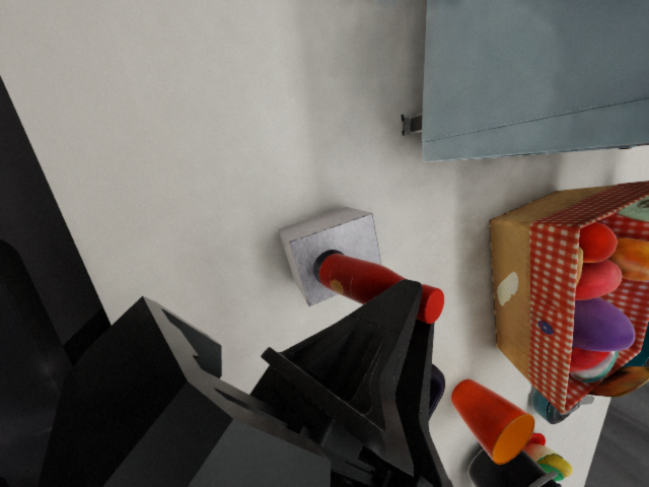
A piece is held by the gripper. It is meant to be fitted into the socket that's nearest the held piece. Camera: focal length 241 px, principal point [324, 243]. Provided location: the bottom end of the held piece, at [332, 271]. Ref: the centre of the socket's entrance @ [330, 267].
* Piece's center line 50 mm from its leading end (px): [385, 290]
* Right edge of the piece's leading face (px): [345, 267]
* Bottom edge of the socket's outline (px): [330, 285]
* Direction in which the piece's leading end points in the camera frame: [-0.62, -0.14, 0.77]
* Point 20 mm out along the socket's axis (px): [340, 276]
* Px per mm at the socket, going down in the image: 1.2
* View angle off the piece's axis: 43 degrees
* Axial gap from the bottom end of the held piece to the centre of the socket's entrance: 9.2 mm
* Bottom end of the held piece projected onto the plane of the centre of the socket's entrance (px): [328, 267]
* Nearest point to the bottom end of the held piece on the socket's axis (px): [335, 271]
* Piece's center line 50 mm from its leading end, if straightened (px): [364, 301]
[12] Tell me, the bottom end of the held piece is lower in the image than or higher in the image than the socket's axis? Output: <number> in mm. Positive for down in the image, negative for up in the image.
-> -0.7
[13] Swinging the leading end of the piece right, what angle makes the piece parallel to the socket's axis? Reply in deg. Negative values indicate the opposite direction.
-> 18
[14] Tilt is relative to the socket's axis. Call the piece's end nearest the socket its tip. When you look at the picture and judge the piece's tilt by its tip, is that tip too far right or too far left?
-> The tip is too far left.
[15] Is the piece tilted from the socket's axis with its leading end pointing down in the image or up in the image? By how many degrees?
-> Down, 3 degrees
